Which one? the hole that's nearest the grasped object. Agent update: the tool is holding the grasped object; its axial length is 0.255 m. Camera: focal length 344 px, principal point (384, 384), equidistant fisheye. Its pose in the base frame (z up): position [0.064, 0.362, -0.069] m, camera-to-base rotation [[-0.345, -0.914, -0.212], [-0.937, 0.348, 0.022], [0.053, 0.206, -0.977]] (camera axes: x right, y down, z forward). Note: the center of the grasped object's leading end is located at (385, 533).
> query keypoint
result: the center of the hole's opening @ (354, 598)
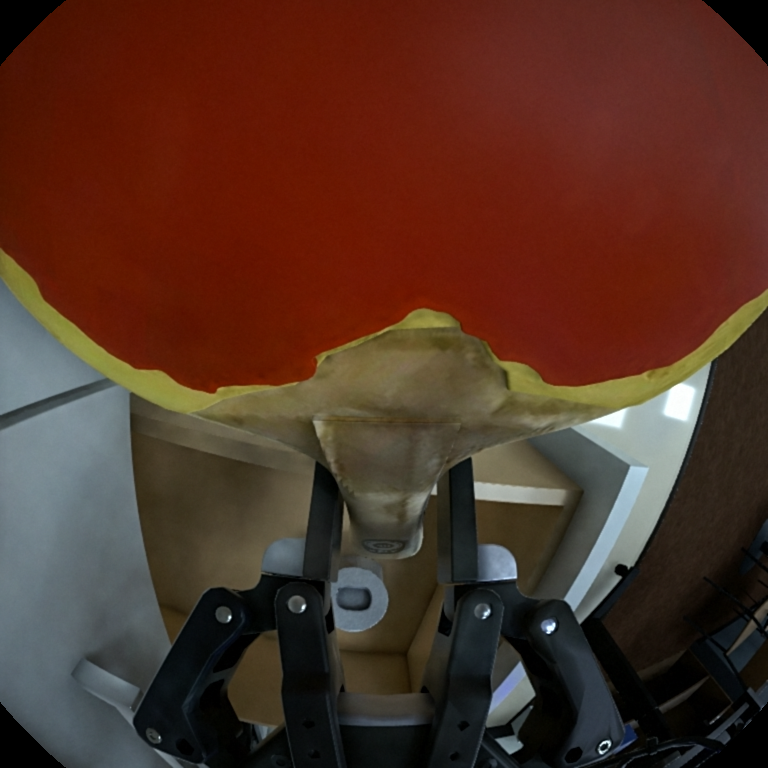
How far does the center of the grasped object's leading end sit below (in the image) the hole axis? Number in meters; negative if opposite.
-0.002
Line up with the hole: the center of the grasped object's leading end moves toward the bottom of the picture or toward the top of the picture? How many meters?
Down, 0.002 m
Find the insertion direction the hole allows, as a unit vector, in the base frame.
[-0.74, 0.38, -0.56]
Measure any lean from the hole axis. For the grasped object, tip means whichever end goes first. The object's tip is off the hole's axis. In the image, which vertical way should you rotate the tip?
Down
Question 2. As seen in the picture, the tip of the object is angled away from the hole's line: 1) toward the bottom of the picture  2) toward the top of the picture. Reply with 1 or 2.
2
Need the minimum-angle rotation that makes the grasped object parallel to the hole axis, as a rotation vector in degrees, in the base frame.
[6, 4, -5]
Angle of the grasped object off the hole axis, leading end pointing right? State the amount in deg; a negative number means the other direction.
6.2
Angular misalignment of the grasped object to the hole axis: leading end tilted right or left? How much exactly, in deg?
Right, 6.2 deg
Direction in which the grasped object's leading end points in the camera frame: [-0.02, 0.62, 0.78]
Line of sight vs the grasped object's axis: 13.6 deg
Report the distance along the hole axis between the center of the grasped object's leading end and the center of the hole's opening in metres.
Hard to tell from nearly end-on: probably 0.191 to 0.227 m. A look from the side would help.
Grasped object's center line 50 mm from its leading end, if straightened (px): (406, 484)
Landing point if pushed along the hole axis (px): (357, 596)
